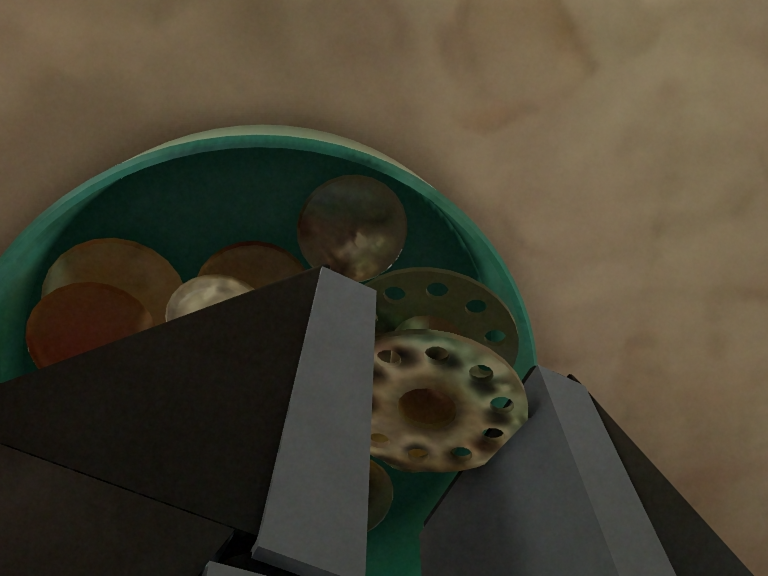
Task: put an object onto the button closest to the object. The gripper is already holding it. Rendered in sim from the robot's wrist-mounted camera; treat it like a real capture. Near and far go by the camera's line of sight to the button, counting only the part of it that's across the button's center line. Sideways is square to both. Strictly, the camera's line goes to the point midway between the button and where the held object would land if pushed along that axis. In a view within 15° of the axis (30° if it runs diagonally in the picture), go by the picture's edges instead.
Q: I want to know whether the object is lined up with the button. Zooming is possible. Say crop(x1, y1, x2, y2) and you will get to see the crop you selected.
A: crop(200, 0, 640, 440)
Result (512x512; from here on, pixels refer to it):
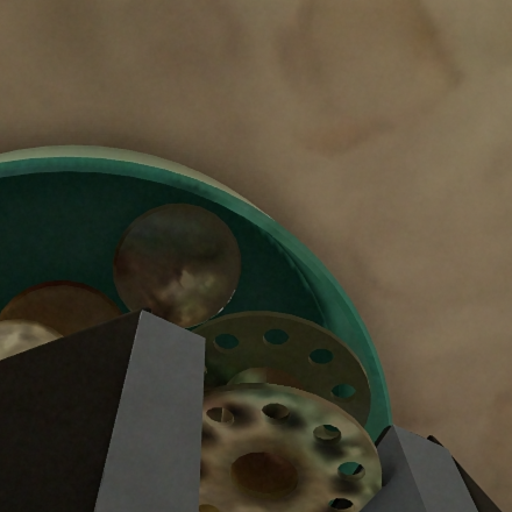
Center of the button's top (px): [178, 270]
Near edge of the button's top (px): [148, 212]
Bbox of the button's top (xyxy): [113, 204, 242, 331]
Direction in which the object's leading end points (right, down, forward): [0.11, -0.60, 0.79]
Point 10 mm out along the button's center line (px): [188, 290]
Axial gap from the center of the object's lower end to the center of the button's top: 33.5 mm
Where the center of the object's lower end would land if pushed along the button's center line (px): [212, 296]
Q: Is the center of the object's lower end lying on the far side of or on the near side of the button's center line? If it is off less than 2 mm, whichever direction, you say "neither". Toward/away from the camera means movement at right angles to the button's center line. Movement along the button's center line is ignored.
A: Far side
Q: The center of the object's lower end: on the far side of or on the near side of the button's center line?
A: Far side
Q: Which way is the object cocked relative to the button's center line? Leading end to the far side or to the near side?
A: Near side
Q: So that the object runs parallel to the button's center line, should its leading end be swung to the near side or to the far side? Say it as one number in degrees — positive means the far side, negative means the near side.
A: 9
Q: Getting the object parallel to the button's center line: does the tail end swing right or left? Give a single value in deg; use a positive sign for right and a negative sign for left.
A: 21
